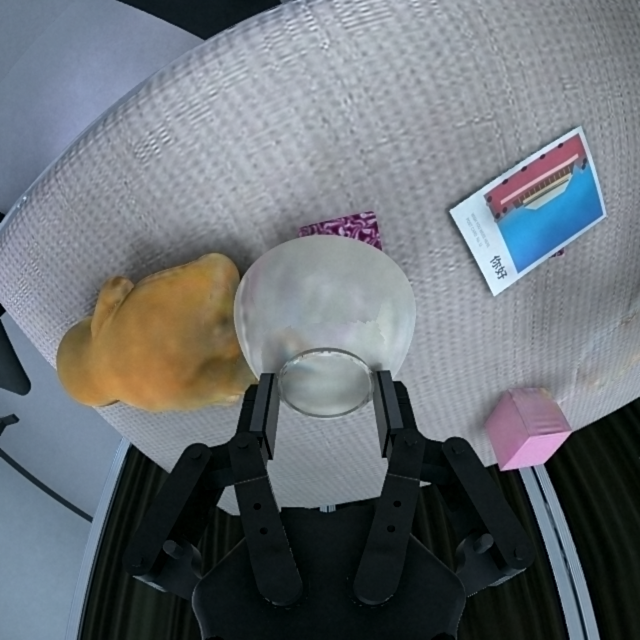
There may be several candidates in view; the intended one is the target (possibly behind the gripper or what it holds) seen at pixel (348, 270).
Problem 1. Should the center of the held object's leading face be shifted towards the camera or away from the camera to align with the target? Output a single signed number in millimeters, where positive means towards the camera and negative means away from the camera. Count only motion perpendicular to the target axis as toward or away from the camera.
2.3

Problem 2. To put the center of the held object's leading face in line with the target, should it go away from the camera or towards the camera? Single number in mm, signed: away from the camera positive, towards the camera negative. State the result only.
-2.3

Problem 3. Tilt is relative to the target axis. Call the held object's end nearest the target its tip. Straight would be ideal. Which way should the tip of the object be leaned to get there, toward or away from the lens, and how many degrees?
Toward the lens, 1.5°

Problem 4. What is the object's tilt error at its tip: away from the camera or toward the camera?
The tip is off by 1.5° away from the camera.

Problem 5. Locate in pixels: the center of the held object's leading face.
(324, 320)

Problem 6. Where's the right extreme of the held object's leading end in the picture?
(415, 313)

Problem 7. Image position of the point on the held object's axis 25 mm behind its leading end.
(325, 345)

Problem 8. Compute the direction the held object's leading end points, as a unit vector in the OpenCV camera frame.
[0.00, -0.56, 0.83]

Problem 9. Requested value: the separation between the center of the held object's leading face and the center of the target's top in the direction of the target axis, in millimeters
62.6

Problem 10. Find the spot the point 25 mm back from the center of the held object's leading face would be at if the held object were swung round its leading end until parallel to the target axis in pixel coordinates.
(325, 346)

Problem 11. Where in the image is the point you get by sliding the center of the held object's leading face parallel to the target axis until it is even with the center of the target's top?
(324, 274)

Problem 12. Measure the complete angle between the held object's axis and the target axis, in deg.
1.5
